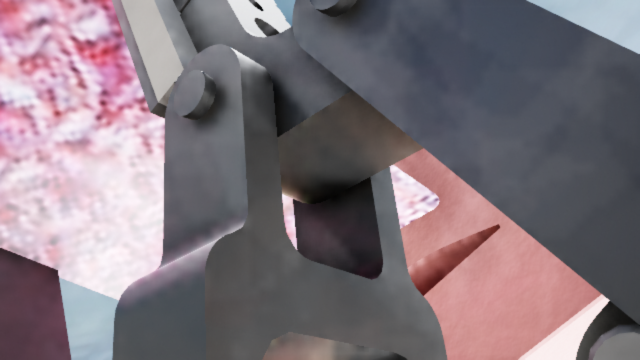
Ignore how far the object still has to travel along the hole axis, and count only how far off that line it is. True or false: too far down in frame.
False
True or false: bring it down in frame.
True
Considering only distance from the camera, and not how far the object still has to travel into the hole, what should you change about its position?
Move it closer to the camera
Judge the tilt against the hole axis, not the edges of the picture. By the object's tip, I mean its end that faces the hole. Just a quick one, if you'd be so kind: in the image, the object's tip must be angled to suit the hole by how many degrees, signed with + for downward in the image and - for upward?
-9°
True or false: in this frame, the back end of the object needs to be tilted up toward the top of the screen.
False
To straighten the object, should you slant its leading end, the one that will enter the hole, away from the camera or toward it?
away
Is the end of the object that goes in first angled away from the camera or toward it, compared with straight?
toward
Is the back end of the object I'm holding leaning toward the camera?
No.
